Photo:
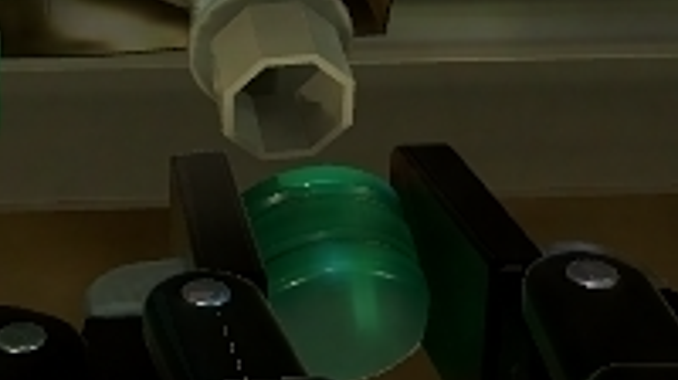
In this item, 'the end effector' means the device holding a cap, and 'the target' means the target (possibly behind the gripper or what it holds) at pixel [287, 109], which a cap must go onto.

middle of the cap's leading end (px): [308, 227]
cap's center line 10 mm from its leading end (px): [322, 288]
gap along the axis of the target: 0.022 m
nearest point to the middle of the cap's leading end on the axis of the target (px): [317, 214]
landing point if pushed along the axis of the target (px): [279, 121]
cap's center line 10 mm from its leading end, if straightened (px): [323, 282]

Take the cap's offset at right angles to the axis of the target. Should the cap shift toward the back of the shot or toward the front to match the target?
Toward the front

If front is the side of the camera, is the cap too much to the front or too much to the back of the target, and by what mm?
Too much to the back, 2 mm.

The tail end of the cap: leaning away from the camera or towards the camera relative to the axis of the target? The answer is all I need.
away

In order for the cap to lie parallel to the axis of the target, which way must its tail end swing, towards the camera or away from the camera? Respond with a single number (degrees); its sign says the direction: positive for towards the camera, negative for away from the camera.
6.7

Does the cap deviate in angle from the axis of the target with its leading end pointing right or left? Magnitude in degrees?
2.1° right
